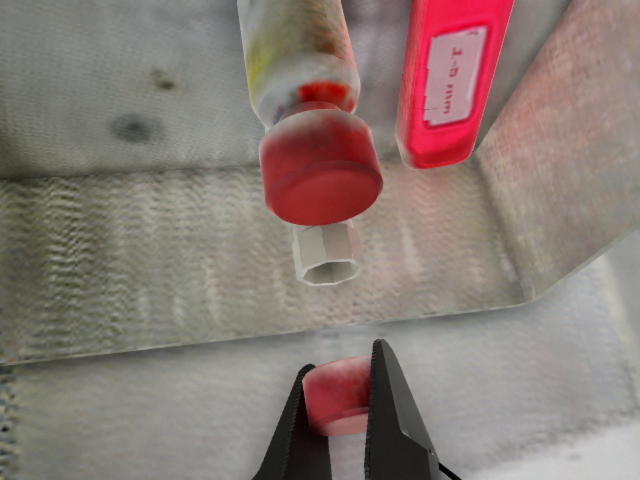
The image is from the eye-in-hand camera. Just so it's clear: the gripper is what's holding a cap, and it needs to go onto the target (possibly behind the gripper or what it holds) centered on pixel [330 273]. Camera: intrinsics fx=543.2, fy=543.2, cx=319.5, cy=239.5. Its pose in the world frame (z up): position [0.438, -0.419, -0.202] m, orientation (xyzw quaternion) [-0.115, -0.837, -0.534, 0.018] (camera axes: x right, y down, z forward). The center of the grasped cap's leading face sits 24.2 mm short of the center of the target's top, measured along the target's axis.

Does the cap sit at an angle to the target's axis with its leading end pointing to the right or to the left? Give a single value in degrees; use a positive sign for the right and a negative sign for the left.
-1

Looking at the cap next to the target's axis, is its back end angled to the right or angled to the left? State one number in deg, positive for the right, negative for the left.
1

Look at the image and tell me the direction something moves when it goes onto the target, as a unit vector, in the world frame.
[0.00, 0.00, -1.00]

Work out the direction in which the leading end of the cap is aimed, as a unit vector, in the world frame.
[0.02, 0.09, -1.00]

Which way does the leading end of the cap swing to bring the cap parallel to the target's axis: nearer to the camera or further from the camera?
Nearer

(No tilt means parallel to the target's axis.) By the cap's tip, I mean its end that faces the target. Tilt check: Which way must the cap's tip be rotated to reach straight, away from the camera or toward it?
The tip must be rotated 5° toward the camera.

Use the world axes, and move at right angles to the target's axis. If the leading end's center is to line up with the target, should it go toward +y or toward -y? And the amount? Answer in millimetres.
-y, 7 mm

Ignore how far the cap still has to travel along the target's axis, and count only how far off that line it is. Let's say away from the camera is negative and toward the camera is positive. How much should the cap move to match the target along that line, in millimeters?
+7 mm
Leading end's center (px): (347, 371)
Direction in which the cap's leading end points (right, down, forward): [-0.16, -0.85, 0.51]
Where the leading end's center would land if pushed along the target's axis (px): (331, 282)
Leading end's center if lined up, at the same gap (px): (347, 365)
